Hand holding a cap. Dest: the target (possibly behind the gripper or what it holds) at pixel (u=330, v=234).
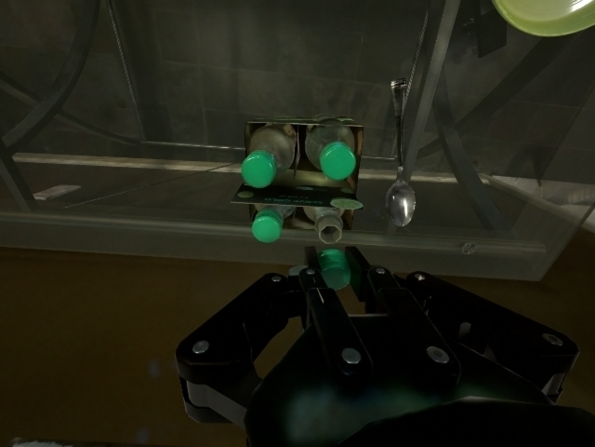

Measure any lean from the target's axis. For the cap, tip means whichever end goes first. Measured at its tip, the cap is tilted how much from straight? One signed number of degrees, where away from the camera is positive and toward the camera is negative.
-9°
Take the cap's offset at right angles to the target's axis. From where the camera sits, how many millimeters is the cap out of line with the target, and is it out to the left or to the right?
4 mm, to the left
